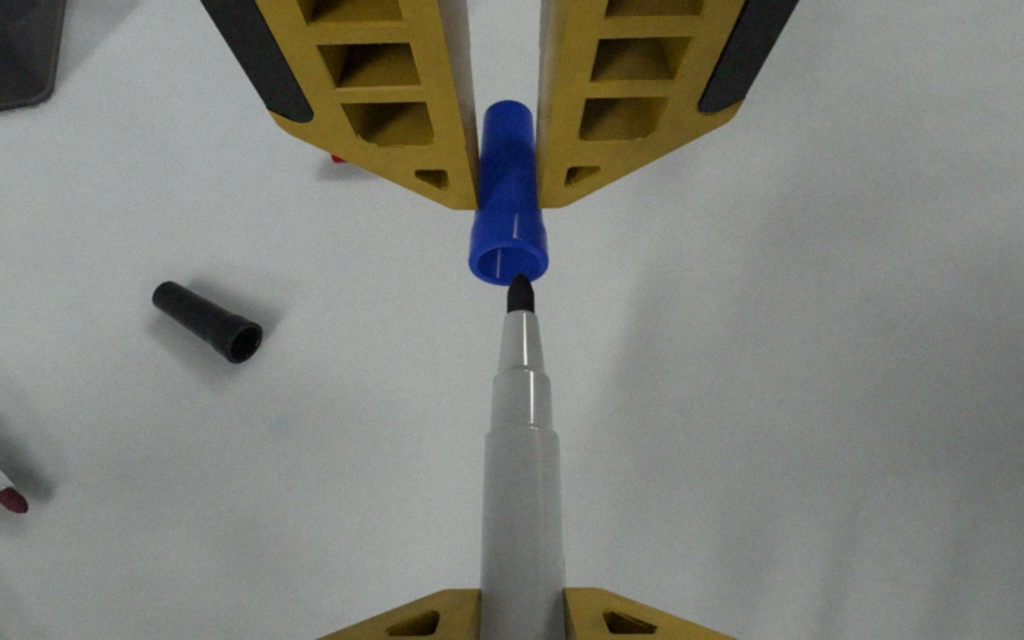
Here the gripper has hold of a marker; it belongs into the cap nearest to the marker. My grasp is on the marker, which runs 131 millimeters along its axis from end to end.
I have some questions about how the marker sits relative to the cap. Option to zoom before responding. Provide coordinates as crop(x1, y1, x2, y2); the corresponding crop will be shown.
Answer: crop(430, 220, 640, 430)
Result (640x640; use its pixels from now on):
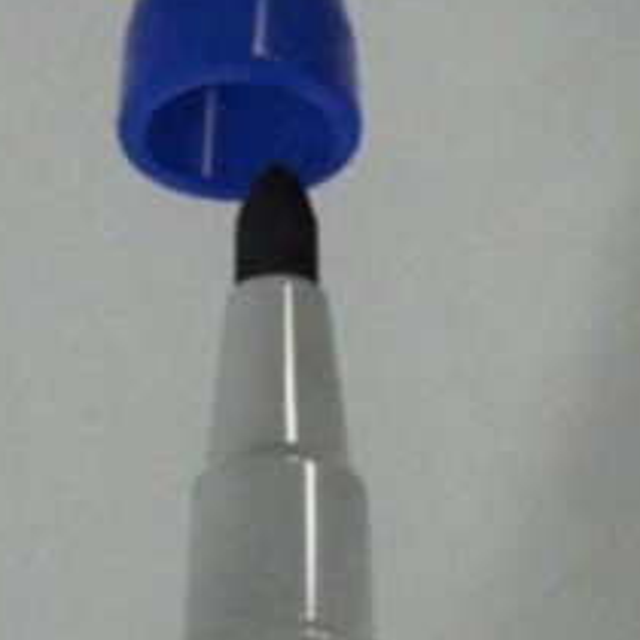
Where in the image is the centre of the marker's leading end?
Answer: (275, 165)
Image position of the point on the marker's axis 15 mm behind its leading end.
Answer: (277, 406)
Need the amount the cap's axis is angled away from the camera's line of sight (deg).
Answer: 56
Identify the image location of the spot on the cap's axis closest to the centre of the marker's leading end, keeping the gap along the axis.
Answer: (239, 168)
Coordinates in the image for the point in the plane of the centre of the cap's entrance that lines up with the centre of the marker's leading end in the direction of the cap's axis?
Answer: (275, 135)
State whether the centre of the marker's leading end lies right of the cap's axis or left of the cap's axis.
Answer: right
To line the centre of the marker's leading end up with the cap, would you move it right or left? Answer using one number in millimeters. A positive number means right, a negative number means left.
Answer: -2.0
